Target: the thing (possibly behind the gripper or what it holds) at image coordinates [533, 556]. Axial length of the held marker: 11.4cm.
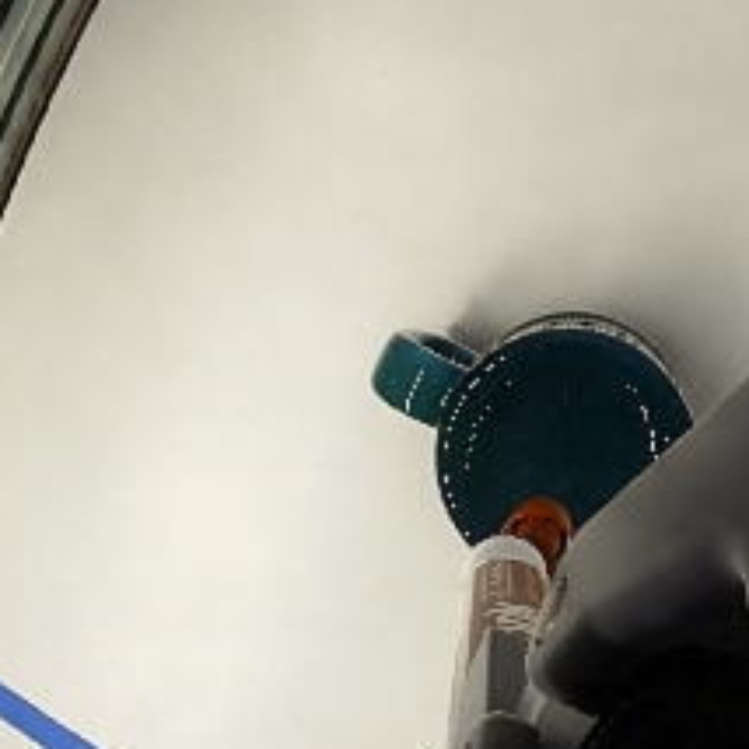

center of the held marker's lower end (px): (504, 575)
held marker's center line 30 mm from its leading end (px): (506, 621)
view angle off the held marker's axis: 16.4 degrees
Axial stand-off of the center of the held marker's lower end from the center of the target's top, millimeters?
Unclear from this far: about 0 to 21 mm. A closer look would help.
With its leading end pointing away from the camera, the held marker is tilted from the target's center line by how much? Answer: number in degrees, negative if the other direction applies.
+2.1
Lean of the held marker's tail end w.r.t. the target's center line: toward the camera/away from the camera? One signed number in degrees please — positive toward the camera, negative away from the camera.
+2.1
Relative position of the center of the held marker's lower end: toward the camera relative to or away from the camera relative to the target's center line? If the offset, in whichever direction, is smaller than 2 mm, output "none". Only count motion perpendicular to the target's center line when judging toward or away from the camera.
away
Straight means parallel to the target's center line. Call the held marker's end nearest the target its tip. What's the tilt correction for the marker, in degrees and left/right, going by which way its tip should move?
5.6° right
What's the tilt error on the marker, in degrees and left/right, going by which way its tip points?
5.6° left
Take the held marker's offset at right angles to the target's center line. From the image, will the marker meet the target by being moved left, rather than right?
No
